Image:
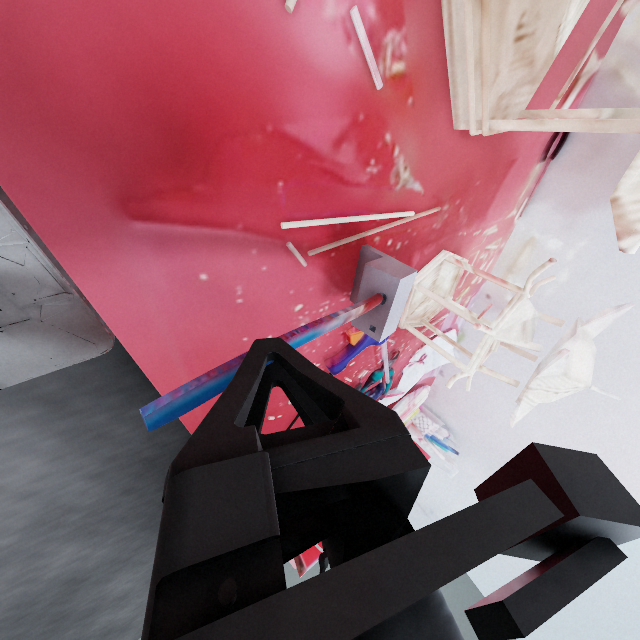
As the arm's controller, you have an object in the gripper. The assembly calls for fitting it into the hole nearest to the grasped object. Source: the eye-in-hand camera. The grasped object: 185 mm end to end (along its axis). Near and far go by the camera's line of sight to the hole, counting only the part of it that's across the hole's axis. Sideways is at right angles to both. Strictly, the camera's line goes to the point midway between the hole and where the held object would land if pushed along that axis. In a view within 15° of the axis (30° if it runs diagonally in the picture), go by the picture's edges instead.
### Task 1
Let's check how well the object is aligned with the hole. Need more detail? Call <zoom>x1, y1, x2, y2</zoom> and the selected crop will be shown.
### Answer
<zoom>320, 260, 420, 360</zoom>
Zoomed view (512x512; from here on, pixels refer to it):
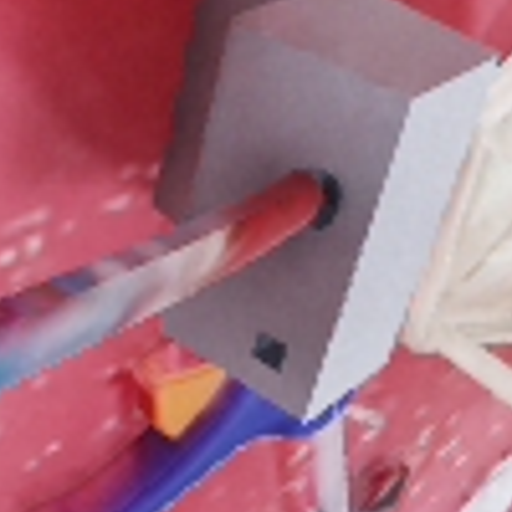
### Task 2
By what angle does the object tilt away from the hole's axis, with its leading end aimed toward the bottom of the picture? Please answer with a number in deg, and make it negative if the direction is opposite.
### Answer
1
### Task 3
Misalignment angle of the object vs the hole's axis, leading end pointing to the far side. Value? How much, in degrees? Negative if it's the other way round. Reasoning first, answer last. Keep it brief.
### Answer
If it were straight, the object would be seen about 37° from end-on
It's seen about 33° from end-on
Its back end leans 37 - 33 = 4° to the near side, so its leading end points to the far side
So: 4
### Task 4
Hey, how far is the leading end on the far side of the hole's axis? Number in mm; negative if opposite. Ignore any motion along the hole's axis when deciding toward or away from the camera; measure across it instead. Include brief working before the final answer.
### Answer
Leading end at (299, 196), hole at (315, 198)
Gap along the axis ≈ 0.2 mm
Pushed straight in, it lands at (300, 196)
Its miss has a component of 12.1 px to the far side
Scale that way ≈ 4.64 px/mm
Offset = 12.1 / 4.64 = 2.6 mm
So: 2.6
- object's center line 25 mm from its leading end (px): (224, 235)
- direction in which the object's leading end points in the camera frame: [0.66, -0.32, 0.68]
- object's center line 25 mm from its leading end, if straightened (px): (216, 241)
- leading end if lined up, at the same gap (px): (314, 198)
